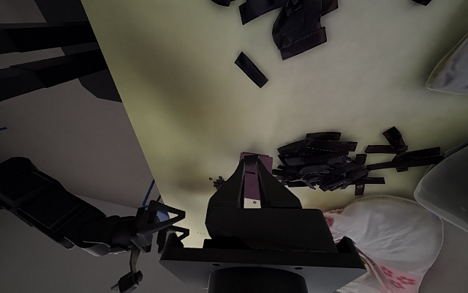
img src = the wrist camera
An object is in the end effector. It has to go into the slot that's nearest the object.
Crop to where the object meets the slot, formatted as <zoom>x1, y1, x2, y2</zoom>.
<zoom>220, 100, 320, 200</zoom>
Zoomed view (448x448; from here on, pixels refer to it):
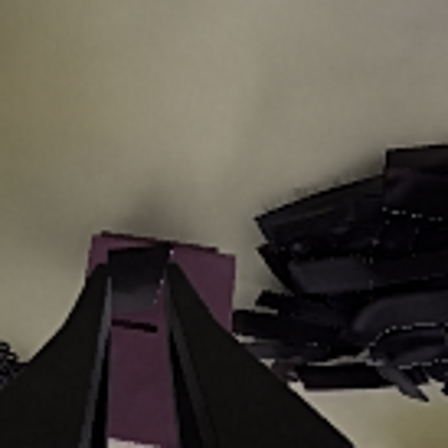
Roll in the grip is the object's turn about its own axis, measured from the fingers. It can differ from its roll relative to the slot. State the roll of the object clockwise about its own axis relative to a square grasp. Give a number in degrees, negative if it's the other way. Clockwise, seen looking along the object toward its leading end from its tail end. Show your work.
Across its leading end, its midline runs from [104, 312] to [152, 308]
Square in the fingers, that would run from [104, 310] to [153, 310]
So it's rolled about 5° anticlockwise
Answer: -5
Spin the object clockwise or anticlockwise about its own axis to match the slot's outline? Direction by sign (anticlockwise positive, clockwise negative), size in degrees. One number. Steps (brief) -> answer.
Across its leading end, its midline runs from [104, 312] to [152, 308]
Matched to the slot, that would run from [104, 306] to [152, 314]
So it's rolled about 14° anticlockwise
Answer: -14
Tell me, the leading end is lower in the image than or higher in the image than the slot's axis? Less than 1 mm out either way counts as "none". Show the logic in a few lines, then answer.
Leading end at [128, 310], slot at [133, 325]
Gap along the axis ≈ 12.4 mm
Pushed straight in, it lands at [126, 318]
Its miss has a component of 6.9 px toward the top of the picture
Scale that way ≈ 3.1 px/mm
Offset = 6.9 / 3.1 = 2.2 mm
Answer: Higher
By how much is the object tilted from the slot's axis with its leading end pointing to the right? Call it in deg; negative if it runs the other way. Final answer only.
0
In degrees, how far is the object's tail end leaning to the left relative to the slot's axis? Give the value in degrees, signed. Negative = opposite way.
0
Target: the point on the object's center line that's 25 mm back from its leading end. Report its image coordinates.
[132, 288]
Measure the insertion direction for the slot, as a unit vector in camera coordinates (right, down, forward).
[0.05, 0.36, 0.93]
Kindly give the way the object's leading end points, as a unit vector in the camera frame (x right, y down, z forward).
[0.05, 0.38, 0.92]
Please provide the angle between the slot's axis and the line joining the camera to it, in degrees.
12
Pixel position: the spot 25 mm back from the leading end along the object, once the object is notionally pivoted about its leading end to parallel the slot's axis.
[132, 289]
